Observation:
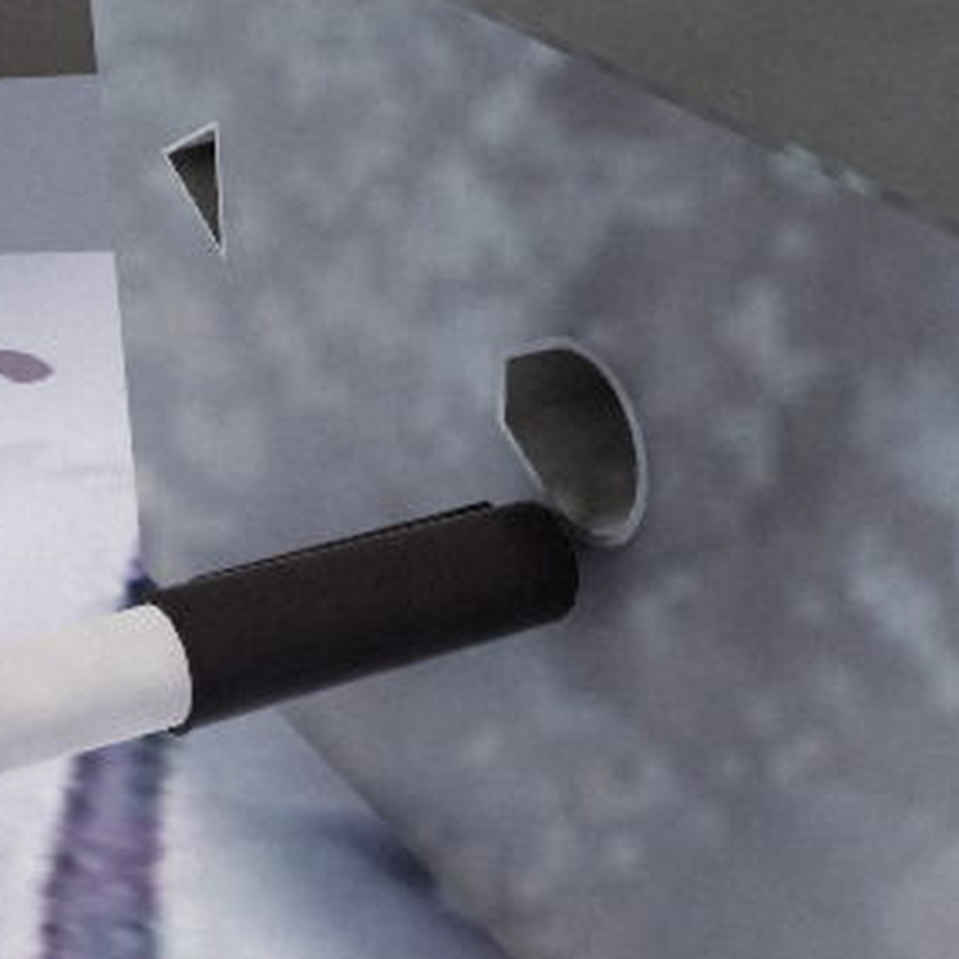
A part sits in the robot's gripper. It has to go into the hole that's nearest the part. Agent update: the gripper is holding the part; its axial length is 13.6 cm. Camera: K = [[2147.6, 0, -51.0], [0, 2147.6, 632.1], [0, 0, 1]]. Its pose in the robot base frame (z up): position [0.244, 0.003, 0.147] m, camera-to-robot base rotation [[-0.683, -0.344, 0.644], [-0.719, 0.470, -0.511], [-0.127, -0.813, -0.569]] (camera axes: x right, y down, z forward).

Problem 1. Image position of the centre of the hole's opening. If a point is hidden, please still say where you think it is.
[569, 435]
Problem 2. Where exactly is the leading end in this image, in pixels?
[538, 553]
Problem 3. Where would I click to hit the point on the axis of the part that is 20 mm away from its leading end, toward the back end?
[319, 613]
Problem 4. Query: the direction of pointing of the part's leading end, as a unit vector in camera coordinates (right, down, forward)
[0.92, -0.24, 0.31]
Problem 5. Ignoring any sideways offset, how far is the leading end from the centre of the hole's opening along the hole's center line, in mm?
2.0 mm
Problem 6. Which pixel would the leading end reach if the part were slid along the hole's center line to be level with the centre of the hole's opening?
[560, 545]
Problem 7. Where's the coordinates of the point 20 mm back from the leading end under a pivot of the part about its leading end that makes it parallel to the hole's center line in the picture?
[317, 632]
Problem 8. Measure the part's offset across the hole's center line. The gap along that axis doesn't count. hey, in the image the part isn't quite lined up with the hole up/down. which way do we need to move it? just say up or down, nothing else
up
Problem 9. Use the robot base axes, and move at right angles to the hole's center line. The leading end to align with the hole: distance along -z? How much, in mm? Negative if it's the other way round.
-10.4
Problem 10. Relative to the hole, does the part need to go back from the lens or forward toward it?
Forward toward the lens, 6.8 mm.
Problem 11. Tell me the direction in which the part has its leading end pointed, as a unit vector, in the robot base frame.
[-0.35, -0.93, -0.10]
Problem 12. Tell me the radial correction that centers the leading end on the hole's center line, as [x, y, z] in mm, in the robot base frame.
[-0.5, 0.2, 10.4]
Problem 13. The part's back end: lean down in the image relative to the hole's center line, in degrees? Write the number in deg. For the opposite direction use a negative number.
-4
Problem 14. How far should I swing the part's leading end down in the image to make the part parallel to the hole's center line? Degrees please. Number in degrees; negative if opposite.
-4
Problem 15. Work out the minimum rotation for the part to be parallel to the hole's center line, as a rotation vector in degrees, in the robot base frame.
[-5, 2, -1]
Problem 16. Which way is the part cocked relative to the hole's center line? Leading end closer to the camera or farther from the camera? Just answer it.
Farther
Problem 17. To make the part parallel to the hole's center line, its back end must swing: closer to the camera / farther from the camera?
Farther
